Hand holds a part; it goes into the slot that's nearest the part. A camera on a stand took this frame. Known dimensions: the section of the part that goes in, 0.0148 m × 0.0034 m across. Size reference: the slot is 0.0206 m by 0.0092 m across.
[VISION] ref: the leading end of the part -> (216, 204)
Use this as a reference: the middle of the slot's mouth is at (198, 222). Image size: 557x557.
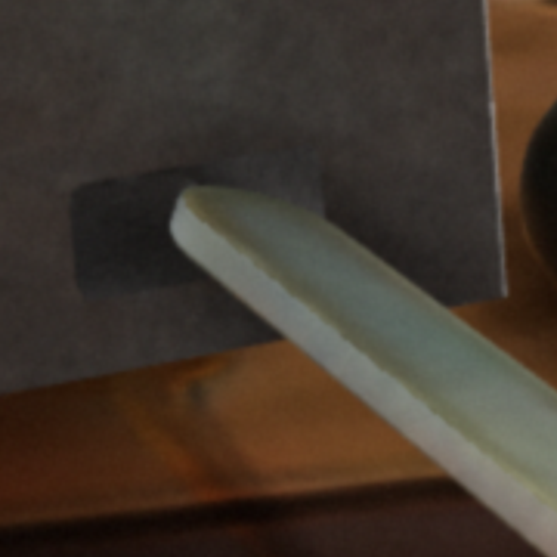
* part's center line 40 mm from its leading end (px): (500, 427)
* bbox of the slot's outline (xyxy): [67, 142, 327, 303]
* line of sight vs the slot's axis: 25.1 degrees
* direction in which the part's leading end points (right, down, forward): [-0.49, -0.37, 0.79]
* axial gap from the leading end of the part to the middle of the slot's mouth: 4 mm
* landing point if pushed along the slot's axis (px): (196, 192)
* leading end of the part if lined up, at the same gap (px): (219, 234)
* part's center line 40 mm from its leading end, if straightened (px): (428, 336)
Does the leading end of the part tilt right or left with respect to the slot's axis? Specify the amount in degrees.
left, 8.7 degrees
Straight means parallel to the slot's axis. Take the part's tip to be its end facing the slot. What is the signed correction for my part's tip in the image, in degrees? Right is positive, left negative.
8.7°
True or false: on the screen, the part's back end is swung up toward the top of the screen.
False
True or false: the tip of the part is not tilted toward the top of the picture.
False
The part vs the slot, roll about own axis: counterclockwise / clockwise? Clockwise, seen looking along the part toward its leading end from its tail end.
clockwise
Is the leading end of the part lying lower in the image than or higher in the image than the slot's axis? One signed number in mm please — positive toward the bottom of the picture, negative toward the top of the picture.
-2
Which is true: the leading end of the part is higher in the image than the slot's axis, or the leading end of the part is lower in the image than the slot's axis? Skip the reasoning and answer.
higher
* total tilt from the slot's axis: 13.9 degrees
